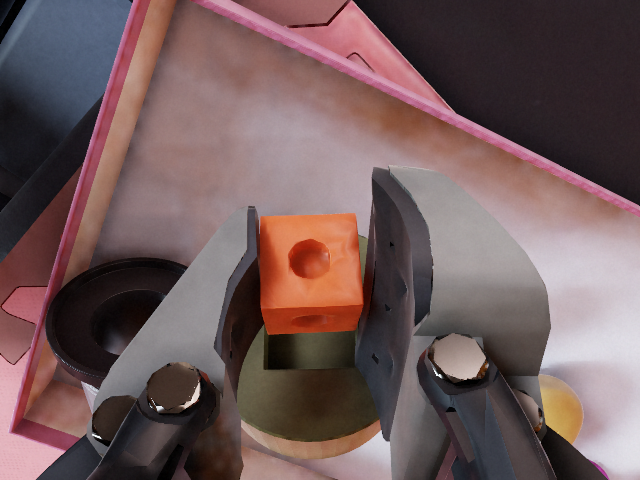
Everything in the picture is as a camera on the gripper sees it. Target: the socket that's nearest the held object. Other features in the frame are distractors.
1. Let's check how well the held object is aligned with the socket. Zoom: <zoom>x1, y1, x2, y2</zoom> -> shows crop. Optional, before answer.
<zoom>200, 230, 420, 450</zoom>
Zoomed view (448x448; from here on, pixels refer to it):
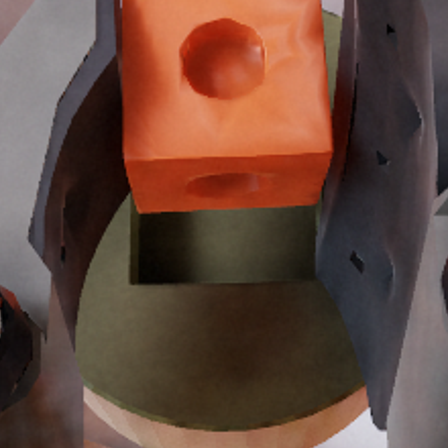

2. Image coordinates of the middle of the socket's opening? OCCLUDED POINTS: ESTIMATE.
(226, 188)

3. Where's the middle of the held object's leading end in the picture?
(223, 123)

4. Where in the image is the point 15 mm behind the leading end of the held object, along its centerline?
(224, 76)

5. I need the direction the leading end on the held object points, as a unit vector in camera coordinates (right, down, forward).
[-0.02, 0.40, 0.92]

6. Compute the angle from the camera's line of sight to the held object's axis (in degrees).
18.5°

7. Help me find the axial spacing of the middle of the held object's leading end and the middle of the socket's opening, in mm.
14.8 mm

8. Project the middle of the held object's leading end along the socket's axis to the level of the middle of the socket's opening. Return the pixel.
(226, 170)

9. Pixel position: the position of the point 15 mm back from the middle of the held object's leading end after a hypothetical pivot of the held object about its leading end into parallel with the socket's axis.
(220, 65)

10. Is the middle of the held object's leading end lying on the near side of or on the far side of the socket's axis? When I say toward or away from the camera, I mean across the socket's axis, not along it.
far side

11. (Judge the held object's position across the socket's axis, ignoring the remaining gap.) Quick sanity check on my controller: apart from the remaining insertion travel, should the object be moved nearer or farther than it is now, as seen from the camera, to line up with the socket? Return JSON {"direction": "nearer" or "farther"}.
{"direction": "nearer"}

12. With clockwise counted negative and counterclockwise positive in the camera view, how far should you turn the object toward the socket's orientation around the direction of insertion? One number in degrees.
-1.5°

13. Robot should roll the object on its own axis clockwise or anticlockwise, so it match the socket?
clockwise

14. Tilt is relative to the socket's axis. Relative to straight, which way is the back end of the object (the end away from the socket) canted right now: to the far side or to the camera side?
Camera side
